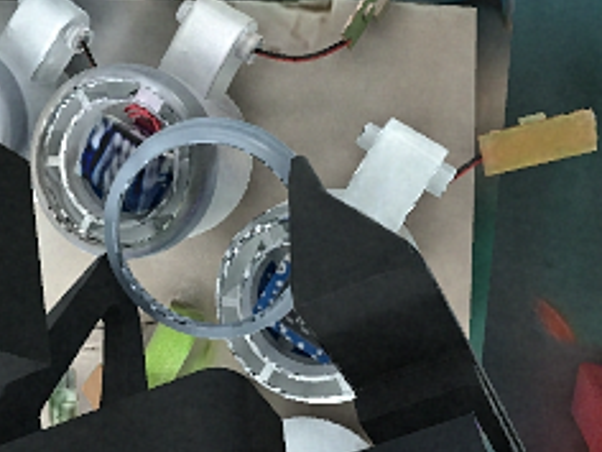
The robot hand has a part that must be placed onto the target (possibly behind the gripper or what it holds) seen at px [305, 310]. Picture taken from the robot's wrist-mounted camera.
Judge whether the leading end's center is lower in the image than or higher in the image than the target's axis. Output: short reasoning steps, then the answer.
Leading end at (214, 225), target at (305, 310)
Gap along the axis ≈ 8.1 mm
Pushed straight on, it lands at (224, 221)
Its miss has a component of 83.0 px up in the image
Scale that way ≈ 3.55 px/mm
Offset = 83.0 / 3.55 = 23.4 mm
So: higher
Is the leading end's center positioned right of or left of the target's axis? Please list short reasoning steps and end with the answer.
Leading end at (214, 225), target at (305, 310)
Gap along the axis ≈ 8.1 mm
Pushed straight on, it lands at (224, 221)
Its miss has a component of 81.5 px left
Scale that way ≈ 3.45 px/mm
Offset = 81.5 / 3.45 = 23.6 mm
So: left
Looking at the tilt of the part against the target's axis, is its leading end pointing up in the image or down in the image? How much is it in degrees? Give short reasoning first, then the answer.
Leading end at (214, 225)
10 mm back along its center line: (207, 235)
If it were straight, that would be at (202, 230)
The difference has a component of 4.8 px down in the image
At about 3.81 px/mm, that's 4.8 / 3.81 = 1.3 mm
Its back end leans asin(1.3 / 10) = 7° that way, so its leading end points up in the image
So: 7 degrees up
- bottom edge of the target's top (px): (305, 403)
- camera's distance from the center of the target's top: 20.4 cm
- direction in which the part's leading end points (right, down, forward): [0.19, -0.16, 0.97]
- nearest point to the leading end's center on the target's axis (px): (298, 317)
